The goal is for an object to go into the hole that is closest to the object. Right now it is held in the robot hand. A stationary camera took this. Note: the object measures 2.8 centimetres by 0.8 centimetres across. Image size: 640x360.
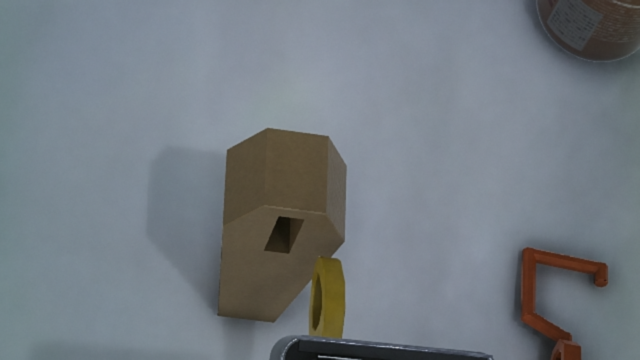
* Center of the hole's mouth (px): (283, 235)
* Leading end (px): (326, 260)
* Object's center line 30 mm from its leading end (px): (326, 326)
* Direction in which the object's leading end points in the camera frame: [0.00, -0.84, 0.54]
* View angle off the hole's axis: 62°
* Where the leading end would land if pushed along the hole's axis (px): (327, 239)
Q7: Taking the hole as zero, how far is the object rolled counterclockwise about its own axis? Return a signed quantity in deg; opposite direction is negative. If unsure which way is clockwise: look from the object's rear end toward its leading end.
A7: -1
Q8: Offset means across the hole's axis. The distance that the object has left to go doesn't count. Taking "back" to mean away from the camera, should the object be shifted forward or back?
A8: forward
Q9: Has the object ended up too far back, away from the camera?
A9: Yes
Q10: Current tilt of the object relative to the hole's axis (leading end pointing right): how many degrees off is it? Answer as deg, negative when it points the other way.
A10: -2
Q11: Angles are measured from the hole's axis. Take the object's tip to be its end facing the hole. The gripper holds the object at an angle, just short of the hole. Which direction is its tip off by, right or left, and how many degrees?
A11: Left, 2 degrees
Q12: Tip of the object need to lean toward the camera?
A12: Yes
